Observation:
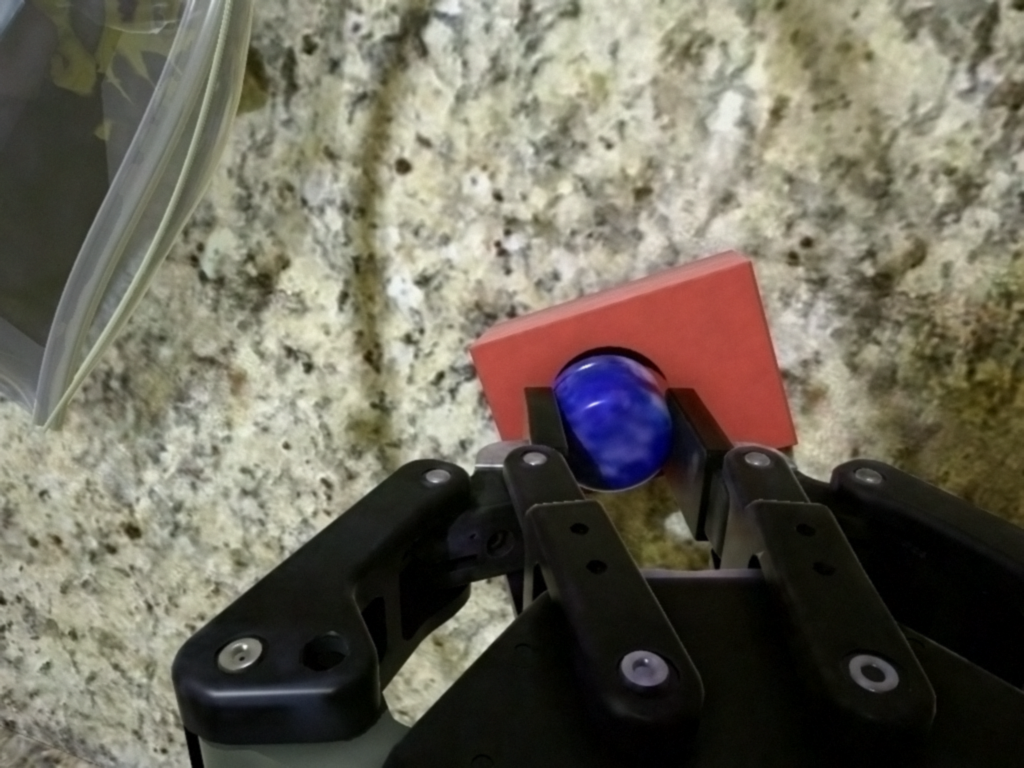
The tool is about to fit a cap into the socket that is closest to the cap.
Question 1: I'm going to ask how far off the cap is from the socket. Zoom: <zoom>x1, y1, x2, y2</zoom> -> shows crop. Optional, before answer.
<zoom>500, 280, 780, 560</zoom>
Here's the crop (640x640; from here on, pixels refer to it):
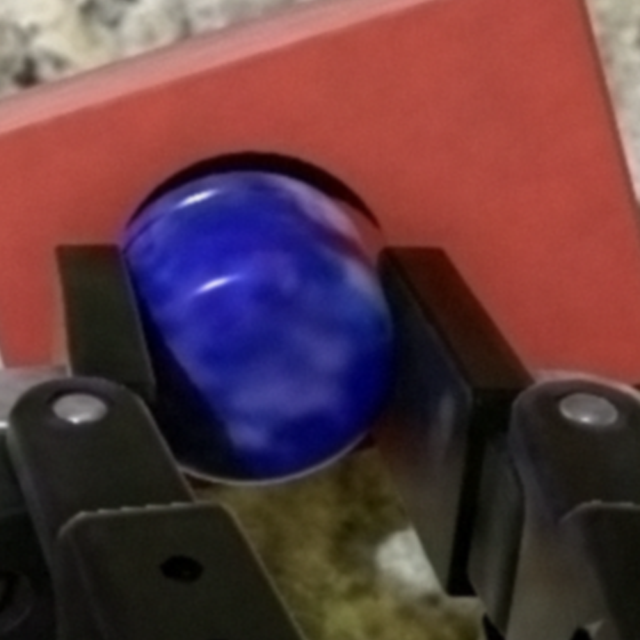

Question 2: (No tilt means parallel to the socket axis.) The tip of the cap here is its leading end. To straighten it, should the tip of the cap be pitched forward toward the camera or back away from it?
The tip should be pitched back away from the camera.

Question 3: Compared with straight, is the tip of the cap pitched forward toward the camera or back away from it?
The tip is pitched forward toward the camera.

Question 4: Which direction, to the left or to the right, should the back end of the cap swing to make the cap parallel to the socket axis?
left

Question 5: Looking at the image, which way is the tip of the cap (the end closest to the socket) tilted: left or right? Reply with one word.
left

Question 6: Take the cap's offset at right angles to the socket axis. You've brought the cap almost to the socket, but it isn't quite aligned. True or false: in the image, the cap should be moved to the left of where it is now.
False

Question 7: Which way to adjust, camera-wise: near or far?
Far.
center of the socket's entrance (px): (252, 288)
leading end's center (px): (235, 288)
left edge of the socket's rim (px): (113, 271)
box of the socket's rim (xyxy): [113, 152, 395, 417]
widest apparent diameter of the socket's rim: 283 px
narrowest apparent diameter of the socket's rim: 265 px
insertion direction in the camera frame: [0.17, -0.27, 0.95]
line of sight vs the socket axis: 18°
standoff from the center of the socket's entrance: 9.9 mm
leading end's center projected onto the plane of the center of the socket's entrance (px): (239, 263)
